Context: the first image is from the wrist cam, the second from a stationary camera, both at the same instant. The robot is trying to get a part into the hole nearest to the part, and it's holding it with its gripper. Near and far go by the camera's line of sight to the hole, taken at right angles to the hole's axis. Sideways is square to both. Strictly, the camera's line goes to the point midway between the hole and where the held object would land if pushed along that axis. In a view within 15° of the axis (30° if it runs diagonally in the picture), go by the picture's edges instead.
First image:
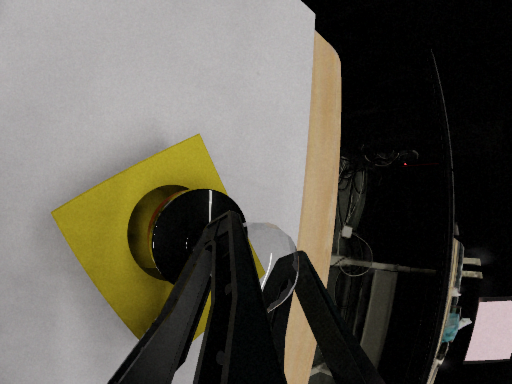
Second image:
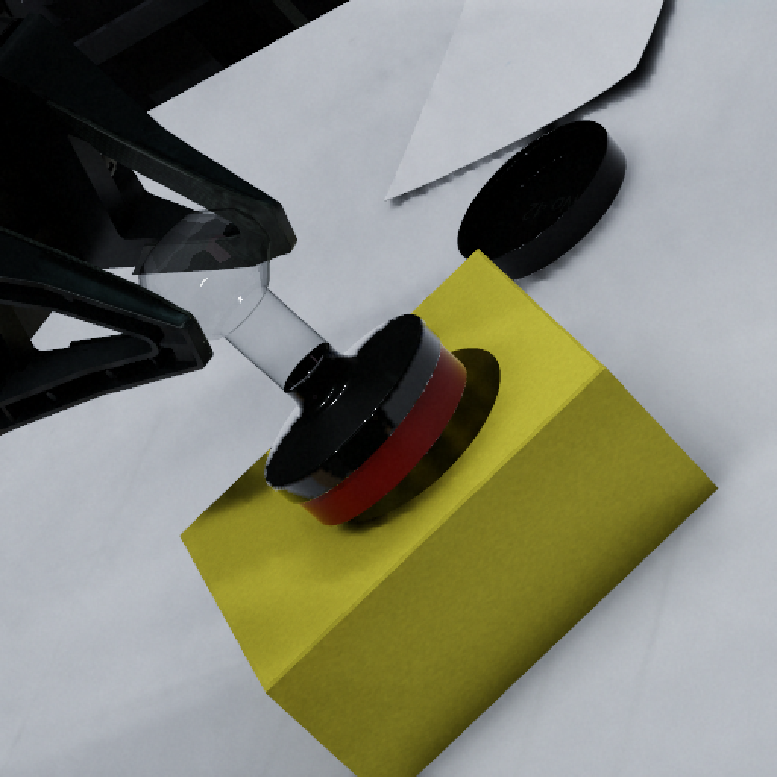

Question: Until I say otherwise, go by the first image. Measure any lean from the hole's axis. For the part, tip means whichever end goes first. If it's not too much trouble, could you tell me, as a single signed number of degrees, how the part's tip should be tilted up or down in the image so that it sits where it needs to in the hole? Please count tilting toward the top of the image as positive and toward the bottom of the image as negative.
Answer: -7.9°
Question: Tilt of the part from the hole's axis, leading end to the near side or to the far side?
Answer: Far side
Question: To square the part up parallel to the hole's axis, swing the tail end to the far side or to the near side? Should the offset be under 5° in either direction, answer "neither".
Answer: neither
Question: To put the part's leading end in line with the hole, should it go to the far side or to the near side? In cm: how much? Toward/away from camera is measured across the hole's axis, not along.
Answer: 0.79 cm to the near side
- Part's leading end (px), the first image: (191, 235)
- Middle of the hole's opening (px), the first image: (174, 233)
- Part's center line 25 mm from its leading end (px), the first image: (212, 246)
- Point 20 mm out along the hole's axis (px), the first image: (191, 237)
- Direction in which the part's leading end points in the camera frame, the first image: [-0.58, -0.07, 0.81]
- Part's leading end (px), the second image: (391, 442)
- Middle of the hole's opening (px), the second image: (412, 433)
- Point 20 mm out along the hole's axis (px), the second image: (357, 378)
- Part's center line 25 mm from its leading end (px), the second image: (313, 373)
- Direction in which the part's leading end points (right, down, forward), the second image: [0.71, 0.64, 0.29]
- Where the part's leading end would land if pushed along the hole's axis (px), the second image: (404, 456)
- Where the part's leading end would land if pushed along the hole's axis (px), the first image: (187, 234)
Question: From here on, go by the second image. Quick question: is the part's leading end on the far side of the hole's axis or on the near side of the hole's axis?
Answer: Near side
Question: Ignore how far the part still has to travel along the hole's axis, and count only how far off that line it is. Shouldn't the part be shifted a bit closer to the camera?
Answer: No
